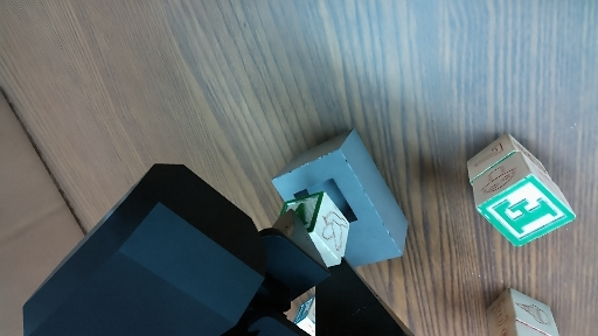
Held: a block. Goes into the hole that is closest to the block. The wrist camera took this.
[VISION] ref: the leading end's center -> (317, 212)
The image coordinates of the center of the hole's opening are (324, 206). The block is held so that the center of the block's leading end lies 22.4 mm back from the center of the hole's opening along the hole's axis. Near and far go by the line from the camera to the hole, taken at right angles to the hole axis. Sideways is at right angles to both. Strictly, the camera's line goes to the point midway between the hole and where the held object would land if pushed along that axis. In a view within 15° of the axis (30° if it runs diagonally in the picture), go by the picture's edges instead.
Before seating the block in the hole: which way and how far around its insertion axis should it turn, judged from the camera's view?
counterclockwise 4.4°

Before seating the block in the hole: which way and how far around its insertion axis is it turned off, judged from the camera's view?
clockwise 4.4°

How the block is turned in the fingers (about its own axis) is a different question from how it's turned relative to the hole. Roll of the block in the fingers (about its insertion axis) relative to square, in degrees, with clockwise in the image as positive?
10.8°

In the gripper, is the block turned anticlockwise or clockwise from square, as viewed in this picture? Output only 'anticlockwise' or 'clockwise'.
clockwise

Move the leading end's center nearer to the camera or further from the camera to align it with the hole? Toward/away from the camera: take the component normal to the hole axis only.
Further

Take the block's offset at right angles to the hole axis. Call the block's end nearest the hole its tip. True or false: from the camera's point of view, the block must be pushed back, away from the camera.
True

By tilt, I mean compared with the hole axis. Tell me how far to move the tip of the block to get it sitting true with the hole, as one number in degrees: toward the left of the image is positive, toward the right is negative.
-11.9°

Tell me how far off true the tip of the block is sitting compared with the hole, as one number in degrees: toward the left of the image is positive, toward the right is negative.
11.9°

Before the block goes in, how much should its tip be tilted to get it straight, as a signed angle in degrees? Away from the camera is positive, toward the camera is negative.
+12.5°

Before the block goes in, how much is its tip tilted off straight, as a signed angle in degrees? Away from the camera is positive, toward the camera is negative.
-12.5°

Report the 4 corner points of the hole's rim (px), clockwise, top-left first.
(292, 194), (332, 177), (358, 219), (317, 233)

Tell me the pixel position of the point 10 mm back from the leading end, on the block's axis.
(313, 224)

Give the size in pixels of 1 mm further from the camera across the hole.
1.2

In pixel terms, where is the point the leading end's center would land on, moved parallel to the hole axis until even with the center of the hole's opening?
(327, 194)

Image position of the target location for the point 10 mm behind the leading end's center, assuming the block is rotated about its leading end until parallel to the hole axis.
(311, 221)
